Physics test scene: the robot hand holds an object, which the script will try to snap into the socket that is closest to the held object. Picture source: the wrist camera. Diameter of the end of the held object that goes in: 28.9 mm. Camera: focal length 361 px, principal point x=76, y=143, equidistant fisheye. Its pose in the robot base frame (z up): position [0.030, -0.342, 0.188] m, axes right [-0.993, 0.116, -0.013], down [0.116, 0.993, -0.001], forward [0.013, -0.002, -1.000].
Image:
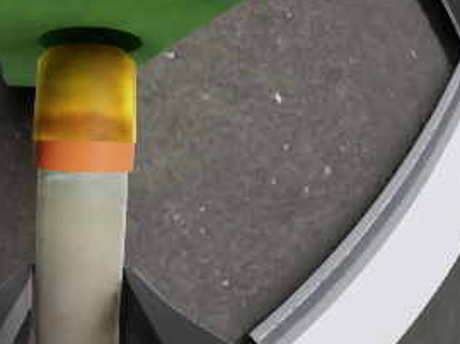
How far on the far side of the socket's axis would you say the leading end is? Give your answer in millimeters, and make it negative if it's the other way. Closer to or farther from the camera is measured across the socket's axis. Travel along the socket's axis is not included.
+2

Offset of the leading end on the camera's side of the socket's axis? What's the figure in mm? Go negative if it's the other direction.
-2

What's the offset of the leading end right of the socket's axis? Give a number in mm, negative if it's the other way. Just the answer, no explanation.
-1

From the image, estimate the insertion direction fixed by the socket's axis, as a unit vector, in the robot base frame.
[-0.15, -0.99, 0.00]

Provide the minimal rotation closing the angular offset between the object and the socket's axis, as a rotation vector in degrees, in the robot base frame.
[-1, 0, 0]

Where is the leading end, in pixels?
x=87, y=54

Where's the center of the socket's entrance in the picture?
x=90, y=43

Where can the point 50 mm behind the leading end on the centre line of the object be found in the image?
x=80, y=227

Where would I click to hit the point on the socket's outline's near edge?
x=90, y=26

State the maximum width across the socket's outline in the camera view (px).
105 px

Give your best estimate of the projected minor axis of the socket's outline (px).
29 px

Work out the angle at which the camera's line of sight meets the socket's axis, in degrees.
74°

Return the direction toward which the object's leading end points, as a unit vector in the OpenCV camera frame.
[0.04, -1.00, 0.01]

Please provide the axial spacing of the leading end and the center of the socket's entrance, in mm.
3 mm

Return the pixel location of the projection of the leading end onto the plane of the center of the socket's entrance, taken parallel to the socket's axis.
x=87, y=44

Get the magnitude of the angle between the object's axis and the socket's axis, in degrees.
1°
